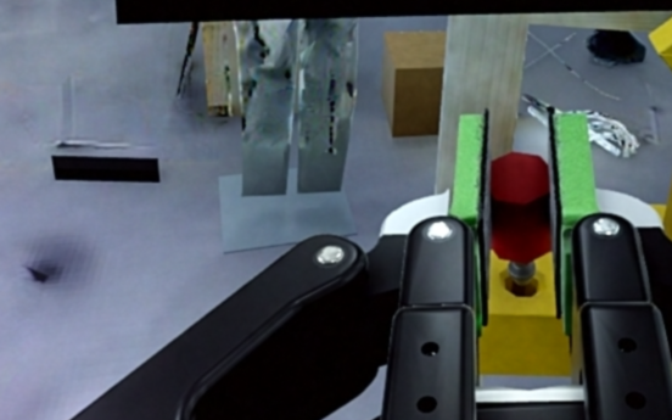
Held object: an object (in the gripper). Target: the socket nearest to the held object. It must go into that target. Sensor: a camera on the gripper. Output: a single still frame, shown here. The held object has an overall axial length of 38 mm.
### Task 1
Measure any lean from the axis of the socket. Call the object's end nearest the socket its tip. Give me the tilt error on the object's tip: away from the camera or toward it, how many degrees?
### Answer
Away from the camera, 13°
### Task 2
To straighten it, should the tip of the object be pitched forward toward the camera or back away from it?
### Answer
The tip should be pitched forward toward the camera.
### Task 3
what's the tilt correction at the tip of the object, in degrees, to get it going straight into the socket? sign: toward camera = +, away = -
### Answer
+13°
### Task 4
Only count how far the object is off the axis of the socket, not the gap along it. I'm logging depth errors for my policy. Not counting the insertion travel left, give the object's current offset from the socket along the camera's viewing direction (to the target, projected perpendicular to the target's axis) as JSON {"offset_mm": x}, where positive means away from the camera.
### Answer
{"offset_mm": -2}
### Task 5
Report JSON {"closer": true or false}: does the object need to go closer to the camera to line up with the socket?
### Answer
{"closer": false}
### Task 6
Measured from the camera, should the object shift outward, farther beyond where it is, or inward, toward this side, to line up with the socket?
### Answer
Outward
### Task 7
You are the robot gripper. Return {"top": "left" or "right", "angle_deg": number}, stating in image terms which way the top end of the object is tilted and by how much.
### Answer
{"top": "left", "angle_deg": 6}
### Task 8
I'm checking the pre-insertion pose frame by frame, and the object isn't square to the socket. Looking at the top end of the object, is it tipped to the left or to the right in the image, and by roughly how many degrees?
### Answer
To the left, about 6°
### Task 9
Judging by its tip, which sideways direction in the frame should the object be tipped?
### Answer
Left
